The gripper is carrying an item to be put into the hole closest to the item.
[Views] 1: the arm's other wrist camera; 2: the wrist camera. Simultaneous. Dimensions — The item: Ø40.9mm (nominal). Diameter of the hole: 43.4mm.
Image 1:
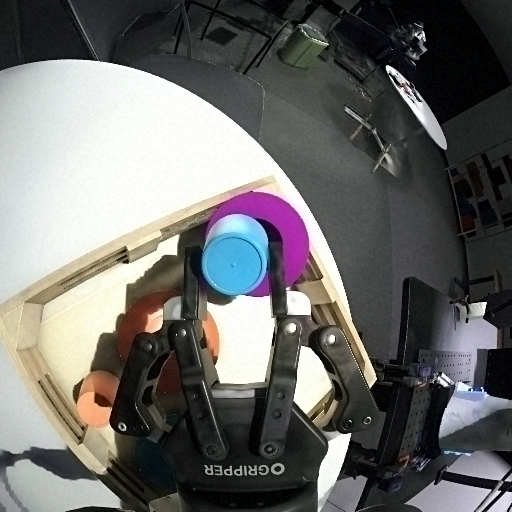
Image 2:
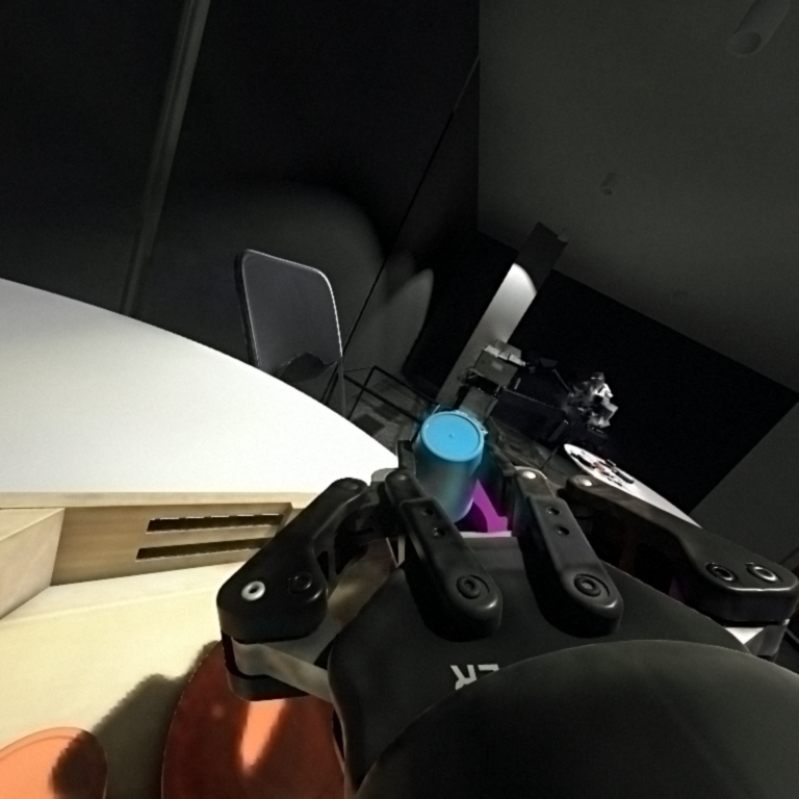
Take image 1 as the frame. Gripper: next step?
Tilt the item's back end 9° left and 3° up in the image, pivoting on its leading end. Shift the item 7.9 mm right and 4.7 mm down in the image. Then push it straight in.
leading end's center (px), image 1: (237, 245)
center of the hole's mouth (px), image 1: (255, 245)
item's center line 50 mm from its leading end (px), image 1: (233, 263)
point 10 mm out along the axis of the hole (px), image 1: (253, 247)
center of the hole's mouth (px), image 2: (452, 524)
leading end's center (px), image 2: (437, 490)
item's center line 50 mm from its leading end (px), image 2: (450, 438)
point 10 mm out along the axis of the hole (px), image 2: (452, 517)
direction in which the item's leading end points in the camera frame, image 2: [-0.04, 0.70, 0.71]
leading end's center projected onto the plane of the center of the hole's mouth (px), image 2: (439, 518)
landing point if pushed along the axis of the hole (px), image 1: (245, 239)

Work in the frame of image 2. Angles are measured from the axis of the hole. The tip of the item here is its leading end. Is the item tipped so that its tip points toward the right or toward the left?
Its tip points toward the left.

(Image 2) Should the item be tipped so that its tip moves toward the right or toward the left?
Its tip should move toward the right.
